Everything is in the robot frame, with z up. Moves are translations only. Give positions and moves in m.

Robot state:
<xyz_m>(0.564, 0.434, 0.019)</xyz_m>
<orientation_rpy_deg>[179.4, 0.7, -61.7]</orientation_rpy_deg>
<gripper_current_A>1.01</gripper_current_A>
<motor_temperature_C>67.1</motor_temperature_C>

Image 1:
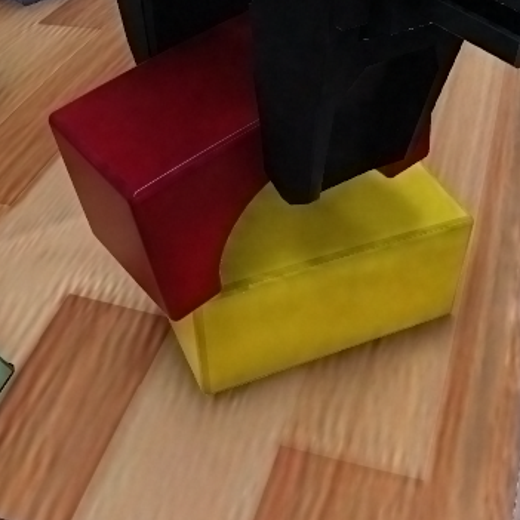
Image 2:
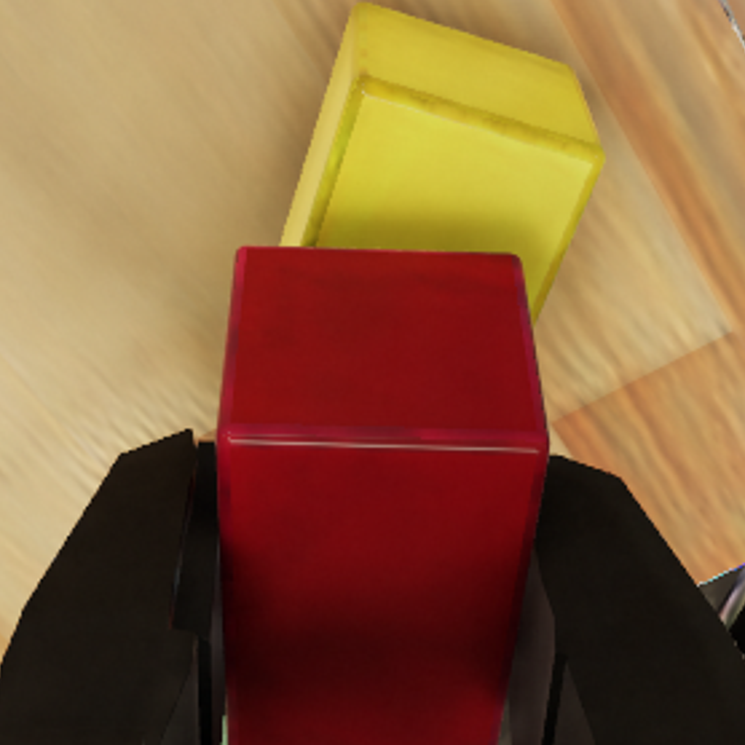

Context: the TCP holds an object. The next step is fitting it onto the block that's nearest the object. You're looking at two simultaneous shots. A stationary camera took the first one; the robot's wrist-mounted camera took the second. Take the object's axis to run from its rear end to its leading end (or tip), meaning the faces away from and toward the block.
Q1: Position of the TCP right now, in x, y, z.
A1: (0.564, 0.434, 0.019)

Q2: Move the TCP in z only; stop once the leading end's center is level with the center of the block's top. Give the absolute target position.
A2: (0.564, 0.434, 0.012)
